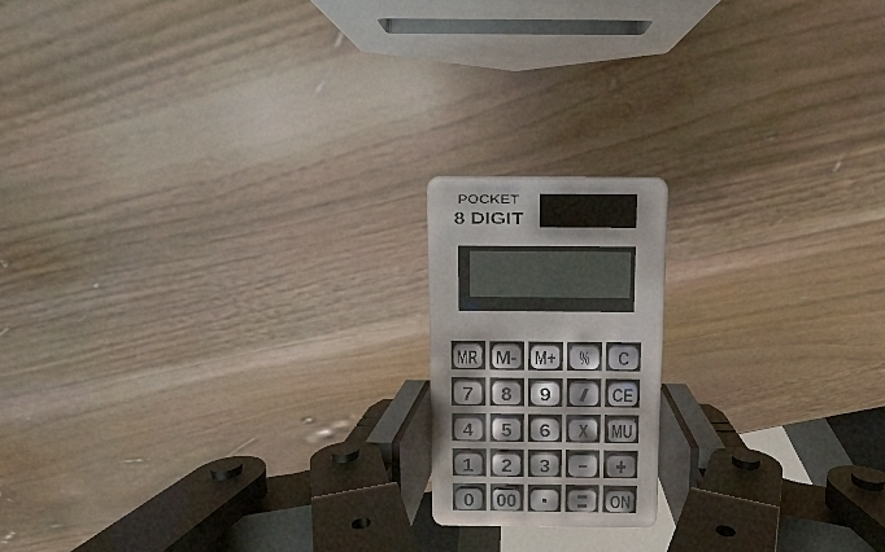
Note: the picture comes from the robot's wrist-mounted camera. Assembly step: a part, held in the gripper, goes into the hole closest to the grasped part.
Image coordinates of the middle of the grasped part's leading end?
[547, 176]
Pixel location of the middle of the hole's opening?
[515, 27]
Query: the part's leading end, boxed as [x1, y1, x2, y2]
[427, 176, 667, 177]
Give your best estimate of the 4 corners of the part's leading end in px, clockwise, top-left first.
[427, 176], [667, 177], [661, 177], [433, 176]
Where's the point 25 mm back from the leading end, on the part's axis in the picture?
[546, 282]
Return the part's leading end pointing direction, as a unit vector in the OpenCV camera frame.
[0.00, -0.99, -0.12]
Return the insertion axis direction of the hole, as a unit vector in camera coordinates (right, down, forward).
[0.00, -1.00, -0.08]
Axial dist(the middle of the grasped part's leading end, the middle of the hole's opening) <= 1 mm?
no
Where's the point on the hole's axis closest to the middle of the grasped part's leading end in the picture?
[516, 175]
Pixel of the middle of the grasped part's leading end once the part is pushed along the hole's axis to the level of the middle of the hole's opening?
[547, 34]
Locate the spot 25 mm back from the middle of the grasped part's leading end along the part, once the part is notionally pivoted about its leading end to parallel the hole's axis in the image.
[547, 283]
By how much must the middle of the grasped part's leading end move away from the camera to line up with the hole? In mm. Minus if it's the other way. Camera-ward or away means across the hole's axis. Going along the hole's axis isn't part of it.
-6
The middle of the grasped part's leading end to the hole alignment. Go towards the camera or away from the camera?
towards
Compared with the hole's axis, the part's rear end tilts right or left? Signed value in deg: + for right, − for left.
0
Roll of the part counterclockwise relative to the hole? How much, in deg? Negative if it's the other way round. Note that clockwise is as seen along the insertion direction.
3
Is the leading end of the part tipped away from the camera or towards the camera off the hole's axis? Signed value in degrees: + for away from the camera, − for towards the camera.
-2
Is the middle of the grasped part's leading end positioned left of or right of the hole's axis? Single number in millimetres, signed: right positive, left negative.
7
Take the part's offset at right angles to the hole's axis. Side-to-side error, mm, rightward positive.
7 mm
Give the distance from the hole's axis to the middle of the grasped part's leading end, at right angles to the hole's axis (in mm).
9
